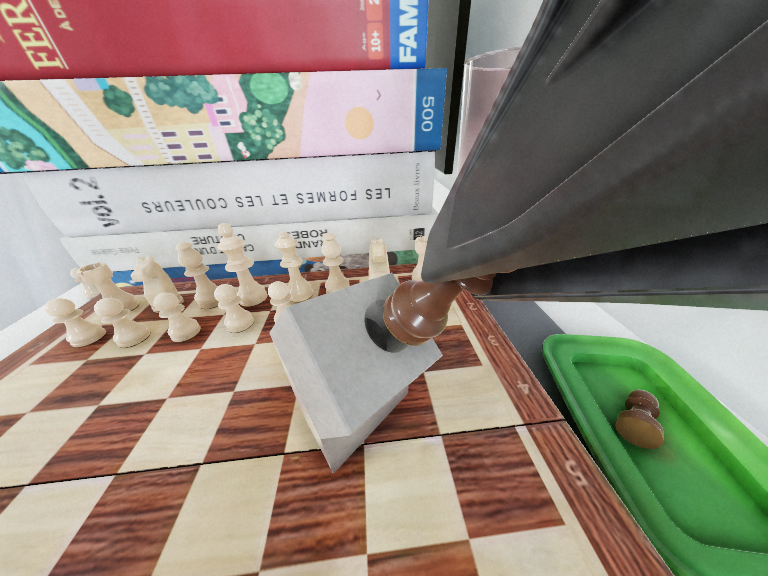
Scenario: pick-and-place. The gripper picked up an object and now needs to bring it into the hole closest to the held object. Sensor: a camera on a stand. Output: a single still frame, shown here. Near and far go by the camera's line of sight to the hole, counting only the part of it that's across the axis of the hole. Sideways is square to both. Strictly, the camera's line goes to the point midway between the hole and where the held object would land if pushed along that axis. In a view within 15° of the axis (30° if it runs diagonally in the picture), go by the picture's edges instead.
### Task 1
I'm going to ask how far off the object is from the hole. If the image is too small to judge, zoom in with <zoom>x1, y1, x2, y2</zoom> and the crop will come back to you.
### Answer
<zoom>310, 250, 470, 410</zoom>
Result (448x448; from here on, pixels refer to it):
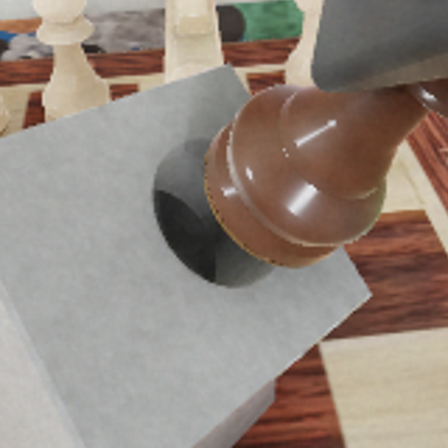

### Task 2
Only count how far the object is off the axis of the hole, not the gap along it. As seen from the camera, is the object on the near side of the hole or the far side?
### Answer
near

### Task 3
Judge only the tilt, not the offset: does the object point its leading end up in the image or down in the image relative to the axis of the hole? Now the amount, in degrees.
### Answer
down, 5°

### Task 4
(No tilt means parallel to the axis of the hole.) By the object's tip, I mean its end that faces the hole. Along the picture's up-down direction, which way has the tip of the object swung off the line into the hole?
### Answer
Downward
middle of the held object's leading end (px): (275, 190)
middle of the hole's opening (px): (222, 209)
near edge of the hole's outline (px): (167, 244)
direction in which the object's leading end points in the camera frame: [-0.44, 0.52, 0.73]
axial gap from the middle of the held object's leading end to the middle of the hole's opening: 10.5 mm
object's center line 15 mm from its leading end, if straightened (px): (374, 127)
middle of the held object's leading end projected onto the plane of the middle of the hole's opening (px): (221, 224)
